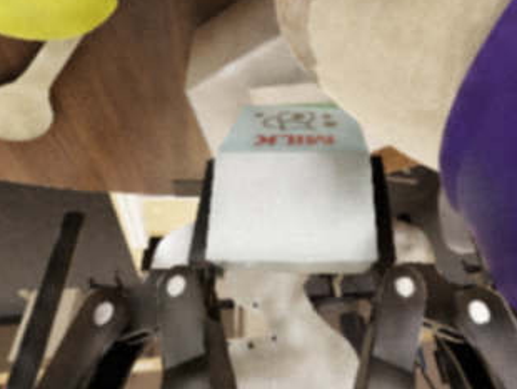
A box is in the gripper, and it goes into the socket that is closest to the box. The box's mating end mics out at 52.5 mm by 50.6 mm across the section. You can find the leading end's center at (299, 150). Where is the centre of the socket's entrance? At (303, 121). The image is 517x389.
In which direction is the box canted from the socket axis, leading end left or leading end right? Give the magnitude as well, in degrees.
5° right

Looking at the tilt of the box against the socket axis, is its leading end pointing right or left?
right

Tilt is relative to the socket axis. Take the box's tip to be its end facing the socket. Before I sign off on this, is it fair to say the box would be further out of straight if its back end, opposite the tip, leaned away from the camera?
No
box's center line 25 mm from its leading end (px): (297, 175)
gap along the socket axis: 0.0168 m
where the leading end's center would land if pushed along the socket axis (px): (296, 124)
